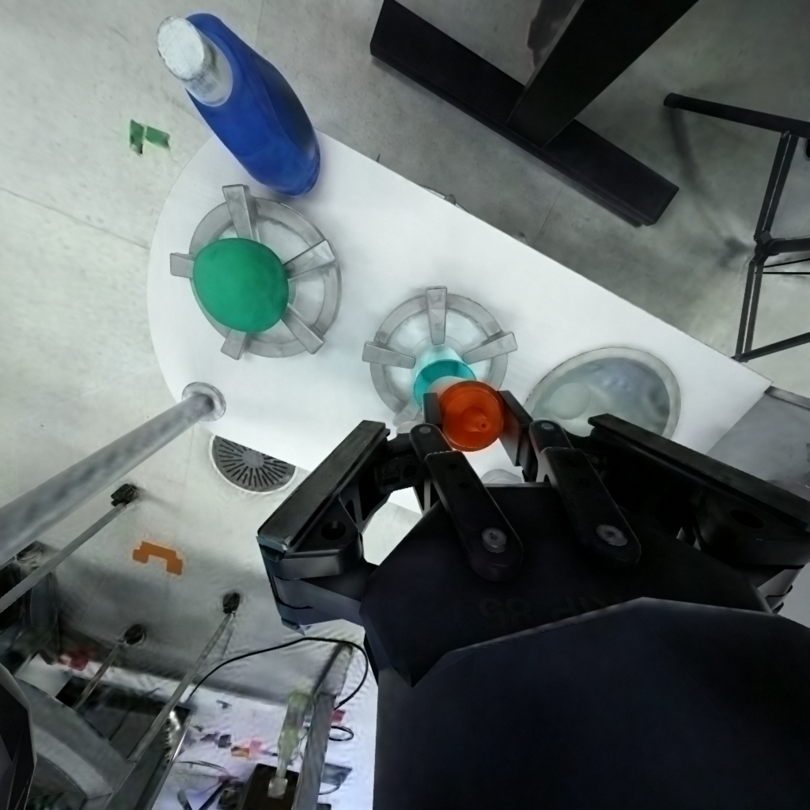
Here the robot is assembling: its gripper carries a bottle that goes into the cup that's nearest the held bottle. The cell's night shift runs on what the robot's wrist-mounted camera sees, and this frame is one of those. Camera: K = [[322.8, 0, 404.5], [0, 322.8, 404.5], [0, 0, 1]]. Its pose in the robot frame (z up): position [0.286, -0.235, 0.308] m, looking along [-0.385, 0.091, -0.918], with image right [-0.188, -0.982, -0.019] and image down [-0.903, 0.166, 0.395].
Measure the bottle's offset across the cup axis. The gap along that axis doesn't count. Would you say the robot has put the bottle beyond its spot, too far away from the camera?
Yes

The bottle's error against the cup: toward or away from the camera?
Away

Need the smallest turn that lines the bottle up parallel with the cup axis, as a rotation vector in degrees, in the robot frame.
[-1, -13, 0]

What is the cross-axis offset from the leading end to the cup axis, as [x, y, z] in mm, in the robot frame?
[5.5, 1.2, 0.0]

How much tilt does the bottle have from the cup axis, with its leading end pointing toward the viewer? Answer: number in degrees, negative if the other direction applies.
-13

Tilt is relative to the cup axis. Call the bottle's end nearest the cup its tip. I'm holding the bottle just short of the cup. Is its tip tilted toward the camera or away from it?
Away from the camera.

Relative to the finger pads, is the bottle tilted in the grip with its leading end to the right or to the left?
right

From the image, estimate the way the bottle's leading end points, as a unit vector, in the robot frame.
[-0.23, 0.02, -0.97]

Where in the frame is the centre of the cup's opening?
(445, 390)

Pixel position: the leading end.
(448, 399)

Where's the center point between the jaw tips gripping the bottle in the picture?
(464, 408)

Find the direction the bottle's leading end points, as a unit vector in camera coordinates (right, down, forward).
[0.04, -0.17, 0.98]

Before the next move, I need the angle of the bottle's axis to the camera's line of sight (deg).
10°

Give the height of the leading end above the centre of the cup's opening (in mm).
4.7 mm

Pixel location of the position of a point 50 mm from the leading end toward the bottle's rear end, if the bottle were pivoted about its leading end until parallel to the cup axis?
(457, 430)

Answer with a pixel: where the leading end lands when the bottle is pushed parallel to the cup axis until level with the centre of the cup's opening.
(448, 396)
